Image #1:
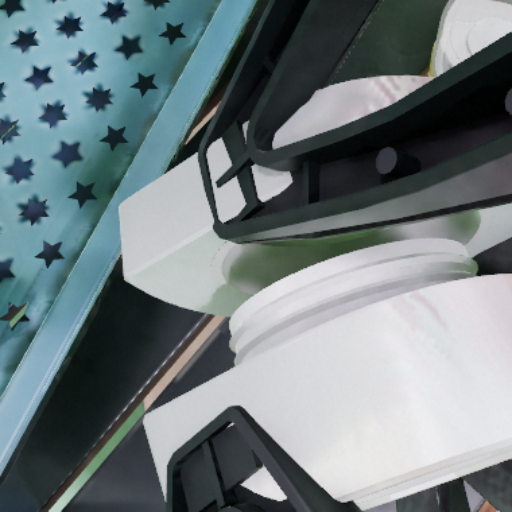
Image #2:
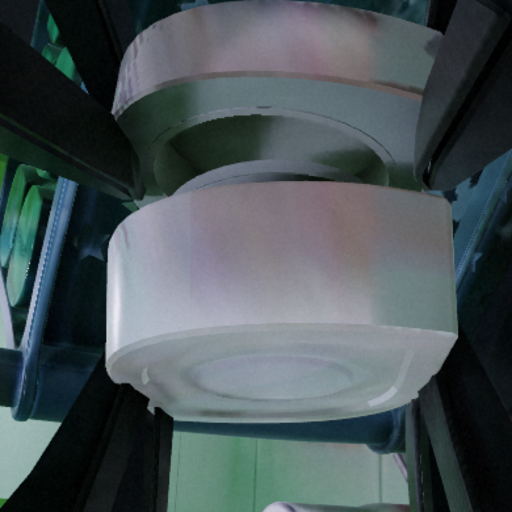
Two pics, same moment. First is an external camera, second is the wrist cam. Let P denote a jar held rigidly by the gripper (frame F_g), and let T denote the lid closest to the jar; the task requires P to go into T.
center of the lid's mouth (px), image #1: (353, 252)
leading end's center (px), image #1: (350, 292)
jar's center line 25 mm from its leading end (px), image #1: (405, 463)
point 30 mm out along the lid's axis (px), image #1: (399, 460)
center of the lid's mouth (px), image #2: (269, 185)
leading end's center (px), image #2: (271, 222)
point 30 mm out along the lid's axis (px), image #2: (255, 363)
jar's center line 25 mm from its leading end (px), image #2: (274, 367)
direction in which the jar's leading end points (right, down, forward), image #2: [0.00, -0.96, 0.30]
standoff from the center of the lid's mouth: 5.3 mm
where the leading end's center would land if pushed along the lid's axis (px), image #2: (274, 192)
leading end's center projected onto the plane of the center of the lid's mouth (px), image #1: (342, 258)

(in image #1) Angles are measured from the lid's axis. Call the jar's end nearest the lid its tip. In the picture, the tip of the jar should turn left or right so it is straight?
right

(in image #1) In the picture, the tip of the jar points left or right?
left

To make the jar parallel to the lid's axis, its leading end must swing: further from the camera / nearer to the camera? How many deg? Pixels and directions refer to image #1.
further, 3 deg

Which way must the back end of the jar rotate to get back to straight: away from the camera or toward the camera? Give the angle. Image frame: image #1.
Toward the camera, 3°

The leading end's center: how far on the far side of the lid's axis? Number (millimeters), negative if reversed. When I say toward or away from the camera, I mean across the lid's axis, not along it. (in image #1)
+1.8

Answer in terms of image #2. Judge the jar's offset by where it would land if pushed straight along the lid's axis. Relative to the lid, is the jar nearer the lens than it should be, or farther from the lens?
Farther

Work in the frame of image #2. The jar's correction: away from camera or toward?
Toward the camera.
